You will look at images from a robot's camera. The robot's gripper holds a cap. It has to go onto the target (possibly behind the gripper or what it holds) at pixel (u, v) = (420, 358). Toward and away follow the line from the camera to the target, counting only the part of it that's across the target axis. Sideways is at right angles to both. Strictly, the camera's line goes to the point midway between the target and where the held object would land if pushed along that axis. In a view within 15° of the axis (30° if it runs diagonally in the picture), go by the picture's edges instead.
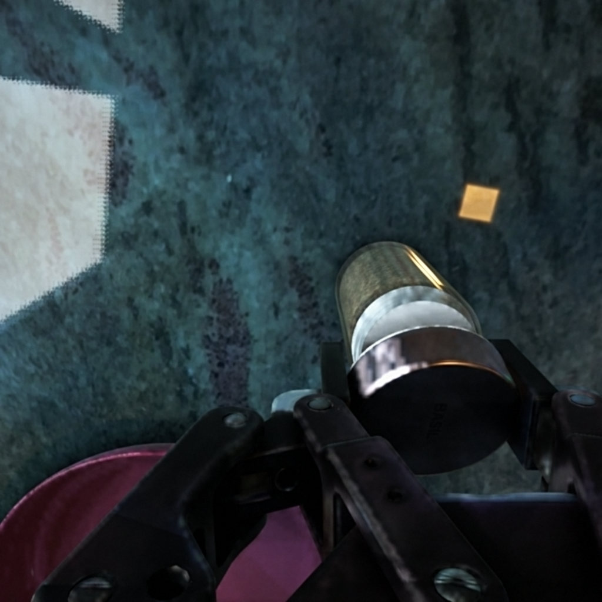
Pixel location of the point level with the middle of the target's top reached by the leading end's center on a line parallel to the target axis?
(411, 361)
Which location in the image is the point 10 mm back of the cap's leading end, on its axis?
(430, 413)
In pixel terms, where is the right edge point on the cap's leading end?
(502, 358)
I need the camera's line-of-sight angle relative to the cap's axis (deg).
48
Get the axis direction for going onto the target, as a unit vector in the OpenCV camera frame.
[0.02, -0.29, 0.96]
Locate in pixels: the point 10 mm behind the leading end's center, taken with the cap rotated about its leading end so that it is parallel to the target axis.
(430, 402)
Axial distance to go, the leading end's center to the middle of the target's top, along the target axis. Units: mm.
17 mm
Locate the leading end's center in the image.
(422, 386)
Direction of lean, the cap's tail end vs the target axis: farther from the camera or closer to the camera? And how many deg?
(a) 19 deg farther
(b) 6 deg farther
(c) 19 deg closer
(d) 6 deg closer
a
